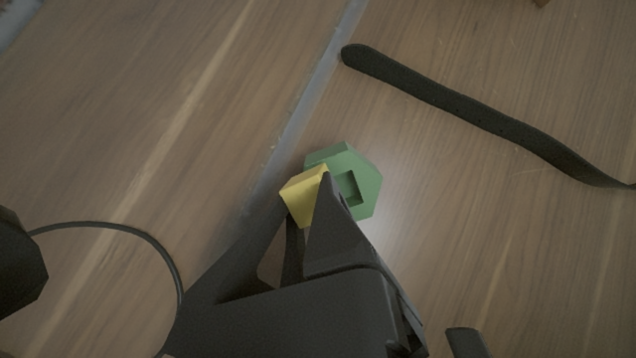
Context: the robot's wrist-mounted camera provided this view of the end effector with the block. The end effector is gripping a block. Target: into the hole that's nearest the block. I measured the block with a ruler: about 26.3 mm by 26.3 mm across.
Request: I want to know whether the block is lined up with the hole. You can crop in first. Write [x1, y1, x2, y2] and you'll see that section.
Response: [230, 70, 410, 250]
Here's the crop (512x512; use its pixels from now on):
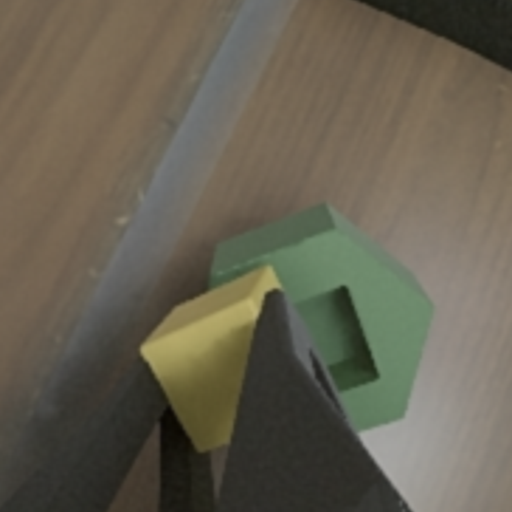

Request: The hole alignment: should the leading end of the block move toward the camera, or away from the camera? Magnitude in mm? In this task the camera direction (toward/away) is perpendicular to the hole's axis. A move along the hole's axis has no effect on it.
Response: Away, 8.6 mm

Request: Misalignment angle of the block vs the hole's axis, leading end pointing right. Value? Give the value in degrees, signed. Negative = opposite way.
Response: +9

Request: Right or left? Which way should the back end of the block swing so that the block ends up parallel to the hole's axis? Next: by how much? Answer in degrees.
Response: Right, 9 deg

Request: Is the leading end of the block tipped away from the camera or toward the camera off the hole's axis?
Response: Away

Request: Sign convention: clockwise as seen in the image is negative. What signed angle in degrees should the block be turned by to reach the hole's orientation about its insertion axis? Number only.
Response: -6

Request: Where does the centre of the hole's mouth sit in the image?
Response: x=311, y=351

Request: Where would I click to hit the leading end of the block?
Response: x=246, y=333

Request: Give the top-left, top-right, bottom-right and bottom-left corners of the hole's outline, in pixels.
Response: x=240, y=322, x=346, y=284, x=380, y=378, x=279, y=412

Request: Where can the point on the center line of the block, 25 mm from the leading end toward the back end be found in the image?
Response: x=224, y=377

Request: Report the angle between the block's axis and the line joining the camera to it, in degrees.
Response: 23 deg

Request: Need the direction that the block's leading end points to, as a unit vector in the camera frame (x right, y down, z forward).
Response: [0.17, -0.32, 0.93]

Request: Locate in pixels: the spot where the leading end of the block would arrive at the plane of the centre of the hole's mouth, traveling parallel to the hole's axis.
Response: x=246, y=324

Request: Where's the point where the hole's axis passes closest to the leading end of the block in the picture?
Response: x=313, y=362

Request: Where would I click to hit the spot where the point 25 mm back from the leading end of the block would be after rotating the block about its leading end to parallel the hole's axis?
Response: x=243, y=386
